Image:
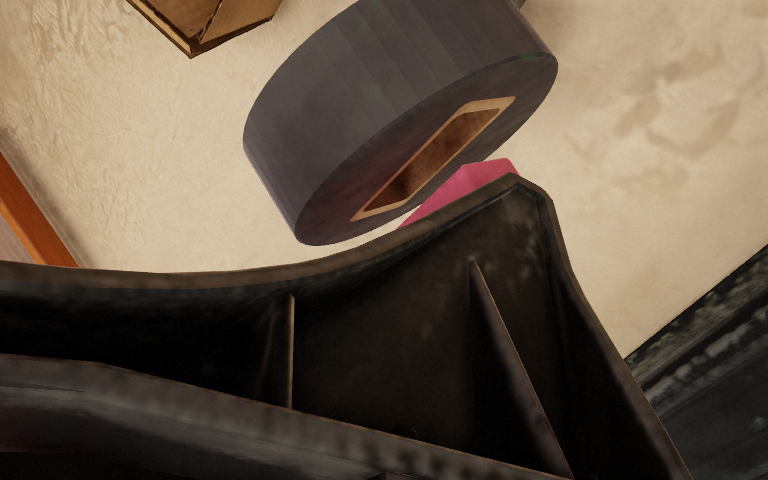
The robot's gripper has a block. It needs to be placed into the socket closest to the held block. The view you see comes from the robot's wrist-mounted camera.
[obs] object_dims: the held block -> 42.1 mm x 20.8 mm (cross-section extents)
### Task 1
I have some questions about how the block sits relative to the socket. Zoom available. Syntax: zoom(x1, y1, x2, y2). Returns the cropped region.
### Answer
zoom(230, 0, 530, 300)
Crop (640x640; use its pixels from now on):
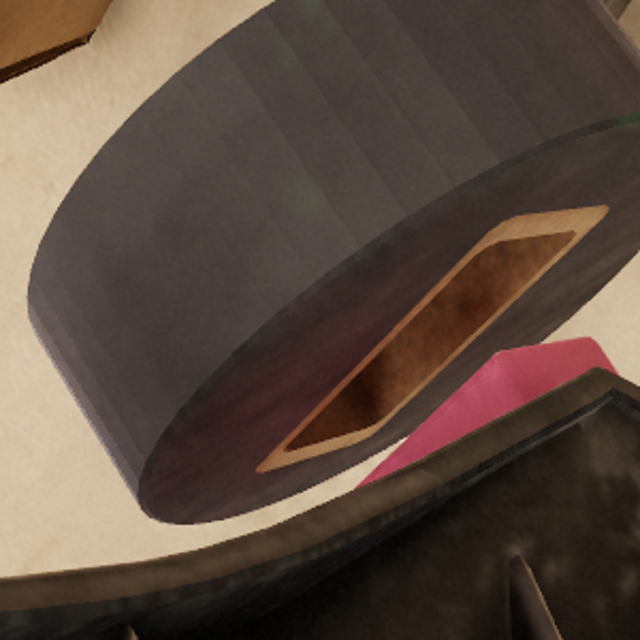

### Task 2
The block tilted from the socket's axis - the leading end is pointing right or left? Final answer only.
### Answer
right

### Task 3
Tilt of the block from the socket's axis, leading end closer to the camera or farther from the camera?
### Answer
farther

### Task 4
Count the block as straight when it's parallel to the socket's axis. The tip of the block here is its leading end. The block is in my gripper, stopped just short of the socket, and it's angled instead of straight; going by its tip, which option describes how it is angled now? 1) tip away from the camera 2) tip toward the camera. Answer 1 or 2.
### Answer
1

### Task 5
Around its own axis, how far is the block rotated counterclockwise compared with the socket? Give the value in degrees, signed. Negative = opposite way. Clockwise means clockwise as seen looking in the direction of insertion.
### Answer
3

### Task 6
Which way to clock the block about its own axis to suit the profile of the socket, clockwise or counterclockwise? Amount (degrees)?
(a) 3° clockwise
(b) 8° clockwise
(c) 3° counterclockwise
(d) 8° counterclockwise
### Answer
a

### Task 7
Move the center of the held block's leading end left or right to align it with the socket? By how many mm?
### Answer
4.6 mm right

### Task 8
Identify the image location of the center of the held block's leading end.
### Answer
[440, 436]

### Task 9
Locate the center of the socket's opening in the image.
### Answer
[424, 346]

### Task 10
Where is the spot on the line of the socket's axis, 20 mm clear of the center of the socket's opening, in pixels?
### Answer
[513, 476]

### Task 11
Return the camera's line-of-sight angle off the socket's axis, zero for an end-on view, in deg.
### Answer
75

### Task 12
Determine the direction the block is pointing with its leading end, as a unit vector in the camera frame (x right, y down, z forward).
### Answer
[-0.47, -0.84, 0.25]

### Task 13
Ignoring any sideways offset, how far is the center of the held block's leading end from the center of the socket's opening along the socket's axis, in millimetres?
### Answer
10.9 mm

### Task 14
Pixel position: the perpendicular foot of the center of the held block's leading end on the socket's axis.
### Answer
[472, 416]

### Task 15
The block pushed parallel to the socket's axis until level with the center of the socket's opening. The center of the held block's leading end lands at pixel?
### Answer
[393, 366]
